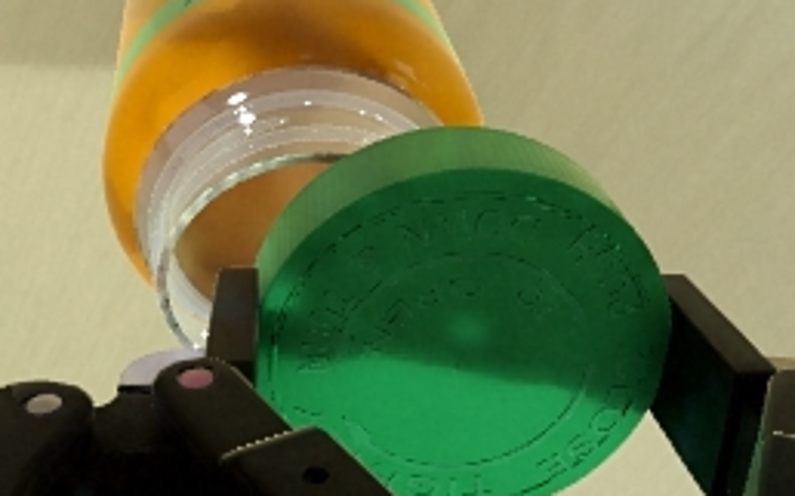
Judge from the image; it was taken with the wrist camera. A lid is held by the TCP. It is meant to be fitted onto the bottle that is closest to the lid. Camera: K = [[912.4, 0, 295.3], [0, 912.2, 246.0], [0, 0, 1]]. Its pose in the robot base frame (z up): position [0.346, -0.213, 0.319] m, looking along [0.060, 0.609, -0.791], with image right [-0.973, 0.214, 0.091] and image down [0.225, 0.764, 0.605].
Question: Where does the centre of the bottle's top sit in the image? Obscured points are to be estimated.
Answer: (312, 286)

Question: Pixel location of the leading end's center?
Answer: (441, 308)

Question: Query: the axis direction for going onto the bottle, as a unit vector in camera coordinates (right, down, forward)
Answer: [-0.09, -0.60, 0.79]

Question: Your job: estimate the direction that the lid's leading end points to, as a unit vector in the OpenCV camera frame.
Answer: [-0.03, -0.46, 0.89]

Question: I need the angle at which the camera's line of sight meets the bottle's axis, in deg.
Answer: 40

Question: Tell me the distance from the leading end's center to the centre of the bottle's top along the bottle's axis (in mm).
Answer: 17

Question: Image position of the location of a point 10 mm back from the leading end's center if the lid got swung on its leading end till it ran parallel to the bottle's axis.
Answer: (453, 346)

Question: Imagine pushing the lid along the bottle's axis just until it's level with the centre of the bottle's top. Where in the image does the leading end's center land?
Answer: (422, 252)

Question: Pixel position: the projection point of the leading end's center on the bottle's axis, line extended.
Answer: (322, 344)

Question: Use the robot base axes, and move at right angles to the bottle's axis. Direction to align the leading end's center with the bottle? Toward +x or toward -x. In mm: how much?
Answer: 23 mm +x

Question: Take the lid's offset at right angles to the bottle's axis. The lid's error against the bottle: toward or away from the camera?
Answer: Toward

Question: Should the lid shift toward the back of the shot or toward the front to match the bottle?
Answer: Toward the back

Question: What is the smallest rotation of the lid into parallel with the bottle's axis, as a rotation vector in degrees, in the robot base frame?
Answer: [-10, -1, 0]

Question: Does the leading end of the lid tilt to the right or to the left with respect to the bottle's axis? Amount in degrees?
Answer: 1° right

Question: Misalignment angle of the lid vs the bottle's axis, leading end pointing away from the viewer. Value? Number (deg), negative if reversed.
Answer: 11

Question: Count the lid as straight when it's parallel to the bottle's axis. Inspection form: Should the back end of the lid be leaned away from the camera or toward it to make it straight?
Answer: The back end should be leaned 11° away from the camera.

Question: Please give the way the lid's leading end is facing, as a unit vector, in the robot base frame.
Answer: [-0.02, 0.18, -0.98]
